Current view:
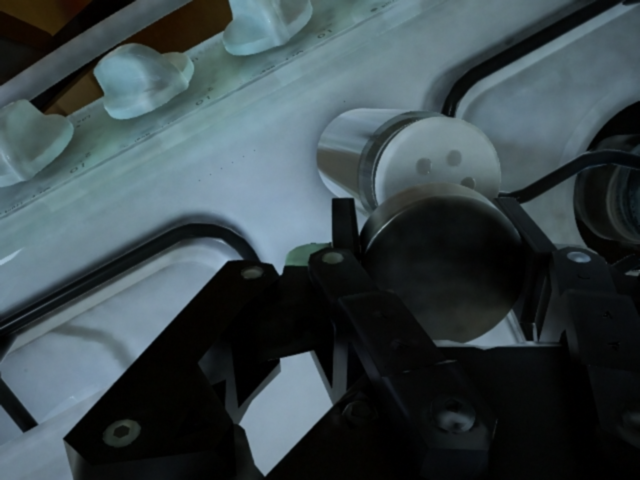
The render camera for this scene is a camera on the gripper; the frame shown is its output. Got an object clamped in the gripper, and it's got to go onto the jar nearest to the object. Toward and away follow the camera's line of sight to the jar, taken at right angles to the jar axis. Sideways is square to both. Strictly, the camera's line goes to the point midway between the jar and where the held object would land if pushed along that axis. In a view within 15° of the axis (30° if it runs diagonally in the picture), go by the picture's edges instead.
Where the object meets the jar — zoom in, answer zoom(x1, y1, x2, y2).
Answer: zoom(230, 70, 620, 460)
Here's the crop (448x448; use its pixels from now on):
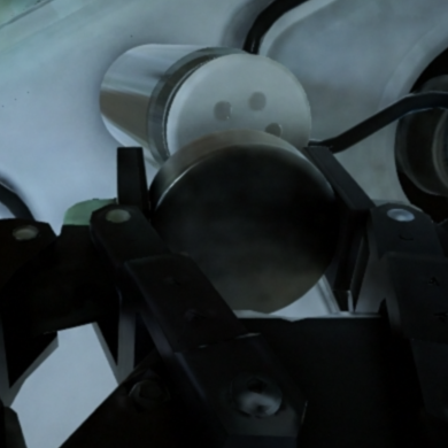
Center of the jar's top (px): (244, 131)
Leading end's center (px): (231, 213)
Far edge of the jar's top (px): (303, 162)
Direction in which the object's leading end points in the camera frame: [-0.01, -0.36, 0.93]
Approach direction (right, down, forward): [-0.19, -0.24, 0.95]
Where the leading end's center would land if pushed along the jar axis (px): (211, 199)
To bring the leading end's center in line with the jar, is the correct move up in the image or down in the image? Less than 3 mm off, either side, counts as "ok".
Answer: Up
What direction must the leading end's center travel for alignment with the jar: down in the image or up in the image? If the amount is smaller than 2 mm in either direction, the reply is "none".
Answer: Up
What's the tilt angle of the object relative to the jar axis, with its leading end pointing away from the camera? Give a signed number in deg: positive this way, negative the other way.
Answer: +5.9
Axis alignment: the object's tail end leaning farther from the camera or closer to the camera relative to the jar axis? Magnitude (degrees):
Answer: Closer, 5.9°
